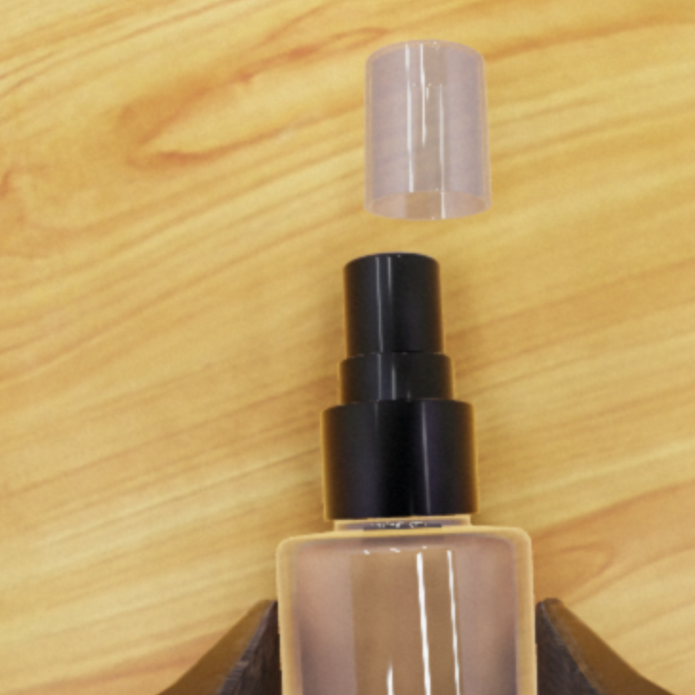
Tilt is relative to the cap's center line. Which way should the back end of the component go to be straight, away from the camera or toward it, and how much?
Away from the camera, 5 degrees.
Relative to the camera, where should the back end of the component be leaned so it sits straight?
Away from the camera
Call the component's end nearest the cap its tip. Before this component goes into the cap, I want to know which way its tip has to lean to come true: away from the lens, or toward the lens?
Toward the lens
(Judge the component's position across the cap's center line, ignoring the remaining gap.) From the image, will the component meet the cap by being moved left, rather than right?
No
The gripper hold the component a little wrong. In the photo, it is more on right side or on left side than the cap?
Left side
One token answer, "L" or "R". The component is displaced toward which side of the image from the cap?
L
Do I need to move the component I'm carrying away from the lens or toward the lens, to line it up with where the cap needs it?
I need to move it away from the lens.
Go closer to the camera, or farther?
Farther.
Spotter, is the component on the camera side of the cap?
Yes
